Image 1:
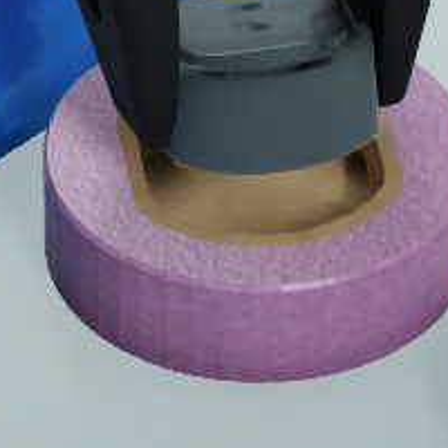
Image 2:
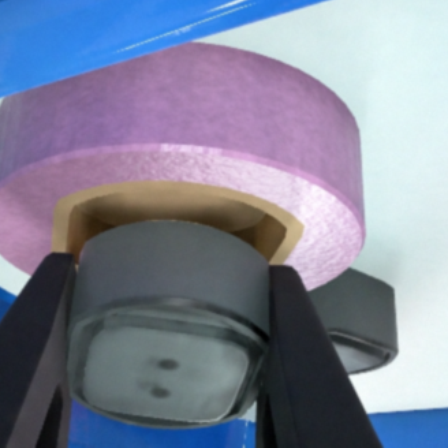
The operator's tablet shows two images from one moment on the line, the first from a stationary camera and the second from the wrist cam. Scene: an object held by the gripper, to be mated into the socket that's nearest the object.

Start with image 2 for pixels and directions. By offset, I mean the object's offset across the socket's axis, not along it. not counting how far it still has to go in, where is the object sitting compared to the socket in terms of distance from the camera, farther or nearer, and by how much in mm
farther, 2.7 mm
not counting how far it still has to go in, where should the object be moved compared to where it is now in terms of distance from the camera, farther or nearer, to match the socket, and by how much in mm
nearer, 2.7 mm
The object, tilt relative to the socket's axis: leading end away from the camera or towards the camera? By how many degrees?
Away, 17 deg
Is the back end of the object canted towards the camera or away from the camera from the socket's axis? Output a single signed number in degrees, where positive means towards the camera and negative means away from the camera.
17
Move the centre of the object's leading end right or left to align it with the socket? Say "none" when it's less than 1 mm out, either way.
none
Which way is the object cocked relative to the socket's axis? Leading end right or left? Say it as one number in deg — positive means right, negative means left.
1
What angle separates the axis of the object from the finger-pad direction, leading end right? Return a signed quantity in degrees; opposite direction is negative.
0
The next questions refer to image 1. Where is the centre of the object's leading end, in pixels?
(266, 129)
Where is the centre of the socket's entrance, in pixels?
(258, 147)
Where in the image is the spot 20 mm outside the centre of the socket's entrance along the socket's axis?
(259, 8)
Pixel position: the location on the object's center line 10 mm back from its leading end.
(258, 48)
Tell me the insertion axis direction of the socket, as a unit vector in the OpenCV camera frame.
[0.02, 0.79, 0.61]
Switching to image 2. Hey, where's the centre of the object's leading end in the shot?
(170, 287)
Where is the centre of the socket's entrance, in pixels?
(172, 245)
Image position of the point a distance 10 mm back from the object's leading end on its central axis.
(166, 352)
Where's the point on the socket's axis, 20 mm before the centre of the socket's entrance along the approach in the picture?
(163, 399)
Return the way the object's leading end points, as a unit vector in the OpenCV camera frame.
[0.05, -0.72, 0.69]
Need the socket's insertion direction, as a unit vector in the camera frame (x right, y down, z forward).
[0.04, -0.89, 0.45]
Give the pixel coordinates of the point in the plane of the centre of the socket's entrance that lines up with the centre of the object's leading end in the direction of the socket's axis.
(172, 253)
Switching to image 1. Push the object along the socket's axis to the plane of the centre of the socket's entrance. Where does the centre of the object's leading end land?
(266, 162)
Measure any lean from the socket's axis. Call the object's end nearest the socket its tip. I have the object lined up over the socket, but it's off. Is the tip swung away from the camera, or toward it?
Toward the camera.
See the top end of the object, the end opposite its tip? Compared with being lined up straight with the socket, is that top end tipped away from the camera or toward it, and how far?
Away from the camera, 16 degrees.
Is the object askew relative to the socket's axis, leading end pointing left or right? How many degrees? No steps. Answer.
Right, 5 deg
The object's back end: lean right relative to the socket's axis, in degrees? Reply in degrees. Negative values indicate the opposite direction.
-5
